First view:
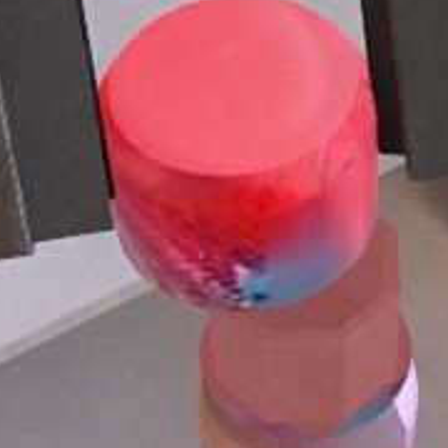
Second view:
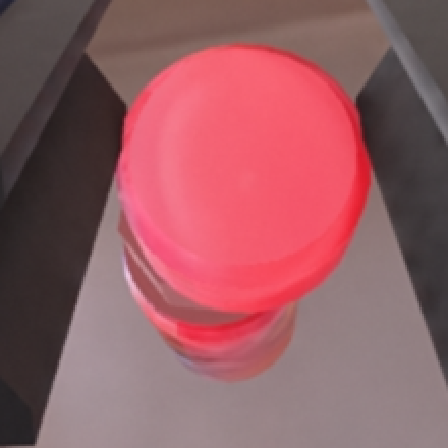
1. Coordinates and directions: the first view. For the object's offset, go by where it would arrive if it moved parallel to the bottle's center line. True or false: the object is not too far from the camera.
False
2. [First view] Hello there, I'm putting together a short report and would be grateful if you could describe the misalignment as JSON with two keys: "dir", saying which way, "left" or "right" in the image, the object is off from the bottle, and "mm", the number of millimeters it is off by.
{"dir": "left", "mm": 6.0}
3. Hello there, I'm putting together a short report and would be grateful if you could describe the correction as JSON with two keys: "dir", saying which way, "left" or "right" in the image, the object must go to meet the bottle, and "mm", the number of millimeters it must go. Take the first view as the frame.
{"dir": "right", "mm": 6.0}
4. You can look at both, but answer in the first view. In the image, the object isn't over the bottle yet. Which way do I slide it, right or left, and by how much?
Right, 6.0 mm
